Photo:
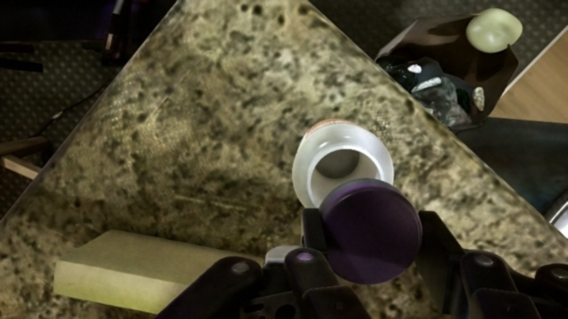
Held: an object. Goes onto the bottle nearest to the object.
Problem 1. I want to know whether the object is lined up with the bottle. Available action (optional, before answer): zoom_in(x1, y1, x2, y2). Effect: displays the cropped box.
zoom_in(250, 69, 500, 319)
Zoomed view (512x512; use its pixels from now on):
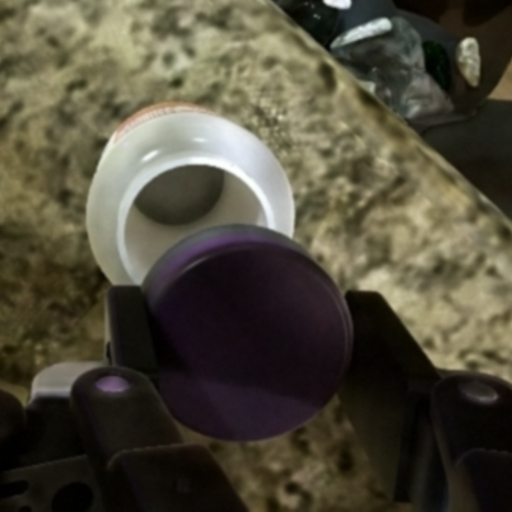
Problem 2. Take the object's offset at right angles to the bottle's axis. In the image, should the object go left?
Yes
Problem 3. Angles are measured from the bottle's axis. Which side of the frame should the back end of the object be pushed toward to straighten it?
Left
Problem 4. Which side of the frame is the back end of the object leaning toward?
Right
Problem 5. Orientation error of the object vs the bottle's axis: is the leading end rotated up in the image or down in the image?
Up
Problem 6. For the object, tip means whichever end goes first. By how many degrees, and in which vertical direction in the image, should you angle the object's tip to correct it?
5° down
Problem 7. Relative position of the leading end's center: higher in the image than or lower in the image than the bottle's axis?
Lower
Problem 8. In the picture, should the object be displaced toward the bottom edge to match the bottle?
No
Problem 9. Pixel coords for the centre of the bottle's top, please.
(195, 235)
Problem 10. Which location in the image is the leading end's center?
(233, 319)
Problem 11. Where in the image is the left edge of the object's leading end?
(132, 320)
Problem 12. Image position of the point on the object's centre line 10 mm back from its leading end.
(243, 339)
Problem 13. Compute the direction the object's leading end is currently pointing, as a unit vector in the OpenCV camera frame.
[0.00, -0.22, 0.98]
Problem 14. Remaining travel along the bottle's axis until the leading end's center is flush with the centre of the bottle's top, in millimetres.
Can't tell exactly from nearly end-on: about 9 to 29 mm. A side view would help.
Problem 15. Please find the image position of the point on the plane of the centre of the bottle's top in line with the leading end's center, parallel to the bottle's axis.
(223, 295)
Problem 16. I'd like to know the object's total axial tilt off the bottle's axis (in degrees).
7°
